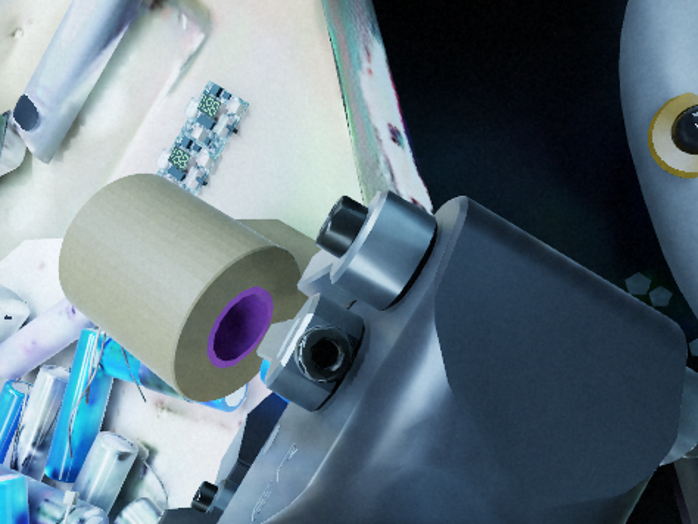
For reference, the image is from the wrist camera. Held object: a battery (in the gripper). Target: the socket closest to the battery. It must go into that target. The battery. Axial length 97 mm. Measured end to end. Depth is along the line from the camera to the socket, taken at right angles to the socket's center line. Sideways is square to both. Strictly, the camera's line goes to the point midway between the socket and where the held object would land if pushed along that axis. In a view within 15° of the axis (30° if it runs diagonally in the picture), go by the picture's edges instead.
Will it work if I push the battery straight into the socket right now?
Not yet. Swing the battery's back end 4° toward the viewer, pivoting on its leading end. Shift the battery 2.7 mm away from the viewer. Then slide it straight in.
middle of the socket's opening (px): (242, 327)
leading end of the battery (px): (281, 353)
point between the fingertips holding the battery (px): (306, 363)
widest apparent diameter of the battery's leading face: 69 px
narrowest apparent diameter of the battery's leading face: 29 px
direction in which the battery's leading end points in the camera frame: [-0.74, -0.53, 0.42]
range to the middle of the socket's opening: 19.1 cm
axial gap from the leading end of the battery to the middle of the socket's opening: 16.2 mm
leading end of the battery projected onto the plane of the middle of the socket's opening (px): (238, 323)
